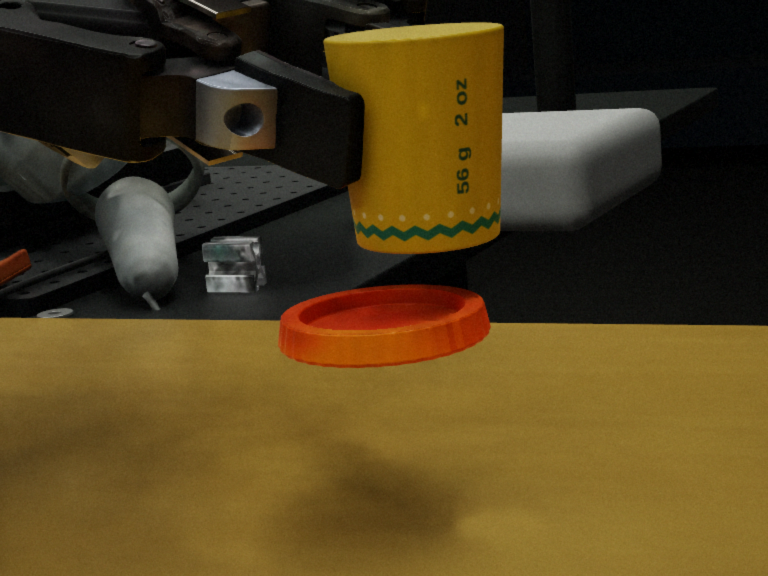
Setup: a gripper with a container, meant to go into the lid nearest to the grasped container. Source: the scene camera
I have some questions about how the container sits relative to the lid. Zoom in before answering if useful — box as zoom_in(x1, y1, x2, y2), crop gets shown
zoom_in(240, 0, 690, 450)
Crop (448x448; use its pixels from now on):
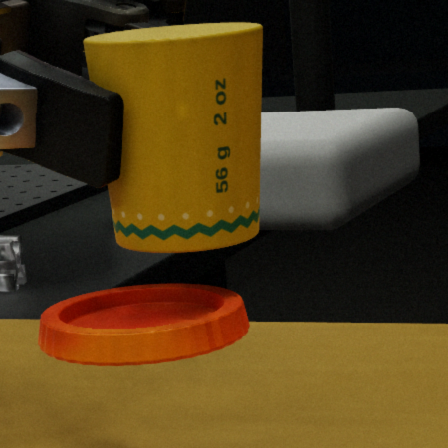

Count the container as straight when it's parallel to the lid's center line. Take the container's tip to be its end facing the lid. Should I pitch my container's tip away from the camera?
No.

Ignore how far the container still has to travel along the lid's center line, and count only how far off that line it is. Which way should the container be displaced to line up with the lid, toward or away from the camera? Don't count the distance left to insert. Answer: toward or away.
toward

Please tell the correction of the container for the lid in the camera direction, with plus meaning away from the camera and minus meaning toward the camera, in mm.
-10.9 mm

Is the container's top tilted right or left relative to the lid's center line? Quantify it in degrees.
0°

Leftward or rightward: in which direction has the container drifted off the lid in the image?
Rightward

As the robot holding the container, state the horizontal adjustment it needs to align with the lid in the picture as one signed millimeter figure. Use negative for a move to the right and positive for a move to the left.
+12.5 mm

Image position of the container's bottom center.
(187, 236)

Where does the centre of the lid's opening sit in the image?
(141, 306)

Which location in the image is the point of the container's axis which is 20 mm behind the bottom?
(181, 154)

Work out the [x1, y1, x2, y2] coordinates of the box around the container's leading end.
[116, 221, 259, 253]

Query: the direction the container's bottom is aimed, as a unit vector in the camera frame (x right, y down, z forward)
[0.08, 0.97, 0.25]

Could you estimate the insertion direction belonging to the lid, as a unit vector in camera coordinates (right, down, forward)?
[0.09, 0.97, 0.22]

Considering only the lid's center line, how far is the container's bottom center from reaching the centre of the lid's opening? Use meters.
0.0137 m

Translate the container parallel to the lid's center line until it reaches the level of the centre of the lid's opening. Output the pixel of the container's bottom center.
(192, 291)

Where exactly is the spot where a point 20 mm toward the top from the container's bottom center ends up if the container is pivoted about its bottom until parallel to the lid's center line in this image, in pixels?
(181, 154)

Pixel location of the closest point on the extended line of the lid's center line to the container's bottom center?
(136, 249)
